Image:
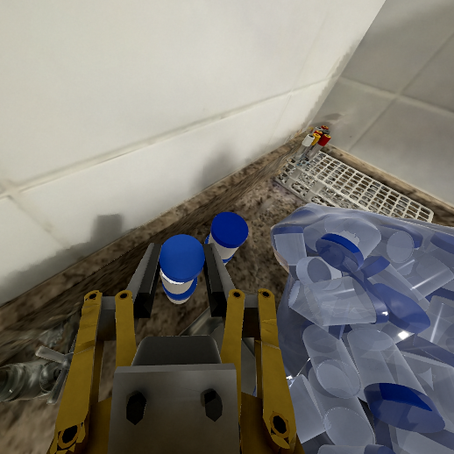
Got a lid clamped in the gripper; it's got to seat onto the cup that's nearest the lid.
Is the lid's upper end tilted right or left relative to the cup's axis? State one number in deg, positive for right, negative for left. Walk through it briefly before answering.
Lower end at (182, 258)
10 mm back along its center line: (182, 254)
If it were straight, that would be at (182, 255)
The difference has a component of 0.3 px left
At about 1.01 px/mm, that's 0.3 / 1.01 = 0.3 mm
Its upper end leans asin(0.3 / 10) = 2° that way, so its lower end points right
Final answer: -2
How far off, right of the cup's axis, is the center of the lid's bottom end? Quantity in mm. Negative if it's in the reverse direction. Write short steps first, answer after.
Lower end at (182, 258), cup at (178, 262)
Gap along the axis ≈ 9.6 mm
Pushed straight on, it lands at (181, 262)
Its miss has a component of 3.2 px right
Scale that way ≈ 0.94 px/mm
Offset = 3.2 / 0.94 = 3.4 mm
Final answer: +3.4
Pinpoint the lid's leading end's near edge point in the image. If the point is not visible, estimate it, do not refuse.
(180, 282)
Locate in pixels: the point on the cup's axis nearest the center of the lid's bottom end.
(178, 259)
